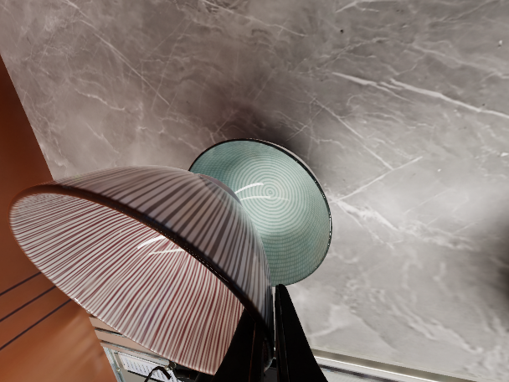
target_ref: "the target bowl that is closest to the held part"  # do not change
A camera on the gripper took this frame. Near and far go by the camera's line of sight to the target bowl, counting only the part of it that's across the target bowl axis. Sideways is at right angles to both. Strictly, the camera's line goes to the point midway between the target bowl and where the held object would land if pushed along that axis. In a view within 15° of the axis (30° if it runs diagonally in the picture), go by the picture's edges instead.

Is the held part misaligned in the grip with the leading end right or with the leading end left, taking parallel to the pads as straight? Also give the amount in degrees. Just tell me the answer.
Right, 16.6°
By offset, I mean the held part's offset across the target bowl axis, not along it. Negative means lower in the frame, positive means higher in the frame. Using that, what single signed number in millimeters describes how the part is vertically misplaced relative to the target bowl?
+24.3 mm
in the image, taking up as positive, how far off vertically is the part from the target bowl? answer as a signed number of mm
+24.3 mm
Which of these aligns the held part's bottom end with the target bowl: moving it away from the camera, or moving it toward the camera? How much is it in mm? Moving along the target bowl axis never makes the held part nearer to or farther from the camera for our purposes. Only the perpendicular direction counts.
Toward, 2.0 mm
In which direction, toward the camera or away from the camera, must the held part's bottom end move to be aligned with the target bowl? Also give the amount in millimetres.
Toward, 2.0 mm
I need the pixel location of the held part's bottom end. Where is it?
(209, 205)
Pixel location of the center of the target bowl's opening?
(249, 217)
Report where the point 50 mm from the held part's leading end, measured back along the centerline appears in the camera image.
(151, 280)
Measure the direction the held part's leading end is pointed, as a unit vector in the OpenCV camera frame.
[0.28, -0.48, 0.83]
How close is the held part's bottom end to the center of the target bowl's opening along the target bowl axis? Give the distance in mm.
18.8 mm
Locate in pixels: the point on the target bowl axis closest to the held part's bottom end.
(236, 232)
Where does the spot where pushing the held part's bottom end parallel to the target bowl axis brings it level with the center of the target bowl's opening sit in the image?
(224, 194)
